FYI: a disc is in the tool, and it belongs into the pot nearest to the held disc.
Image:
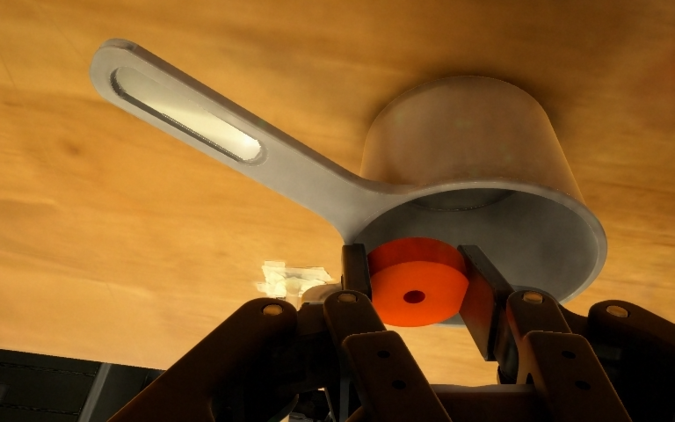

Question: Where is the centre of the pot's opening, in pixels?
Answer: (467, 269)
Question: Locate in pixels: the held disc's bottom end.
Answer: (411, 272)
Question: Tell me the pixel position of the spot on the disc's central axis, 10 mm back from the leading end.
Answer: (414, 297)
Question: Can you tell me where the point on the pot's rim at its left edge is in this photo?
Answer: (350, 273)
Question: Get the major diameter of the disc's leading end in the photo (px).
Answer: 108 px
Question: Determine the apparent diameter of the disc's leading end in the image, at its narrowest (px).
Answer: 66 px
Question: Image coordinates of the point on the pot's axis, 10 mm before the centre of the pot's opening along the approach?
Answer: (469, 294)
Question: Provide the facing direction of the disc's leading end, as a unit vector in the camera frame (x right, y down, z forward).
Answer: [0.00, -0.70, 0.72]
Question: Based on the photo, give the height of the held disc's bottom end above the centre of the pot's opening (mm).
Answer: 3.1 mm
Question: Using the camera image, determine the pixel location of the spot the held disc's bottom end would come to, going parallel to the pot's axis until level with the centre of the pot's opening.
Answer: (411, 265)
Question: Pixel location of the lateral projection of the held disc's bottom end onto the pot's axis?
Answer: (468, 276)
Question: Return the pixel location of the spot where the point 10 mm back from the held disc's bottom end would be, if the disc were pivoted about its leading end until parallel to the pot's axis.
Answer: (411, 298)
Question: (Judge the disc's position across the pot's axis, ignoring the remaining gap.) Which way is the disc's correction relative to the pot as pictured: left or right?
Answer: Right
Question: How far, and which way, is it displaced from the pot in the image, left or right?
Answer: 18.8 mm left
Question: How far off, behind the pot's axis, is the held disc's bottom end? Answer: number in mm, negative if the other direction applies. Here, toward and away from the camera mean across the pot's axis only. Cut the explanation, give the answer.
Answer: -3.7
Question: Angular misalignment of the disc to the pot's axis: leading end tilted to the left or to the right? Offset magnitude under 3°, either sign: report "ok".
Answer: left
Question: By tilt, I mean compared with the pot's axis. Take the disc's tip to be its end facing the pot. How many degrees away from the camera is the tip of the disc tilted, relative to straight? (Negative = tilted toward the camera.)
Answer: 4°
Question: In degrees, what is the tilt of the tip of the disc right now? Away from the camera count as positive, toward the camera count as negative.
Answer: +4°
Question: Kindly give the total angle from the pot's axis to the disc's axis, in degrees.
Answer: 7°
